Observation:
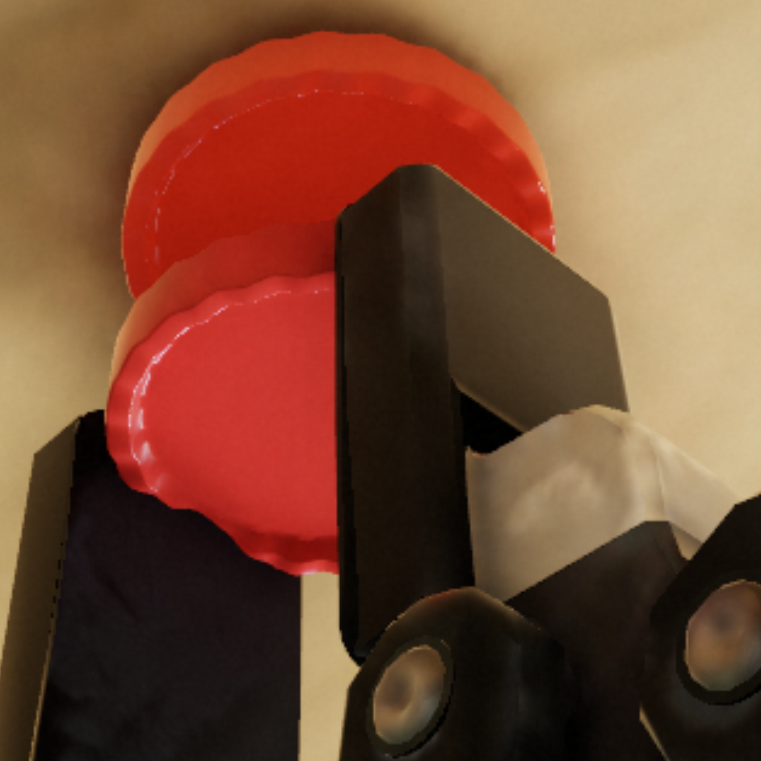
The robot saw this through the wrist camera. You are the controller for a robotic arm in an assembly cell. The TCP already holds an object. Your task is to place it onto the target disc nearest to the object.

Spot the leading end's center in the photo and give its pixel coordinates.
x=330, y=377

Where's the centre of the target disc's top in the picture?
x=339, y=257

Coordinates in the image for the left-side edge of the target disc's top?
x=119, y=254

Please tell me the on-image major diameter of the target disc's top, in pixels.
436

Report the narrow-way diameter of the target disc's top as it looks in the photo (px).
346

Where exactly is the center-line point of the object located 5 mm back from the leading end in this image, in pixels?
x=328, y=427

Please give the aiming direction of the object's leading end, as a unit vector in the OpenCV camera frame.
[-0.01, -0.65, 0.76]

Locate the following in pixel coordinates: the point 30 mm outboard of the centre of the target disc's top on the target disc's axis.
x=334, y=561

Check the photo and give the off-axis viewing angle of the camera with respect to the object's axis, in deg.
46

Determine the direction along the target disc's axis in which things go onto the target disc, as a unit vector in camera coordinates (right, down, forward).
[-0.02, -0.58, 0.82]

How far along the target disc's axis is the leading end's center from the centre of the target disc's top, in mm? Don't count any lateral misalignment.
4.1 mm

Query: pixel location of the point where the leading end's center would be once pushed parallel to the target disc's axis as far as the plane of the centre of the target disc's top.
x=330, y=341

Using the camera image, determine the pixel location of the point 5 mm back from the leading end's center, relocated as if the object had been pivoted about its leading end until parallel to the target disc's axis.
x=329, y=423

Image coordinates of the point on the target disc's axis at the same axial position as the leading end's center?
x=338, y=292

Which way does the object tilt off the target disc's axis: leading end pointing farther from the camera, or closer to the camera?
closer

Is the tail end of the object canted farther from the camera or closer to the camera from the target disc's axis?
farther

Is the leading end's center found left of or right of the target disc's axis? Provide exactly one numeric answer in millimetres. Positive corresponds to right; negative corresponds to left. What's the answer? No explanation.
-0.5

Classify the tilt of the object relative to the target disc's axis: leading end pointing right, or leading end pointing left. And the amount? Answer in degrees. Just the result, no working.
0°

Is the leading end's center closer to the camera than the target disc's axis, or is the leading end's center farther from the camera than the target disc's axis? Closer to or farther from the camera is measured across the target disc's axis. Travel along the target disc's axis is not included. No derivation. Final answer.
farther

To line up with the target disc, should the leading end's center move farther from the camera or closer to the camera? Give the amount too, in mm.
7.9 mm closer
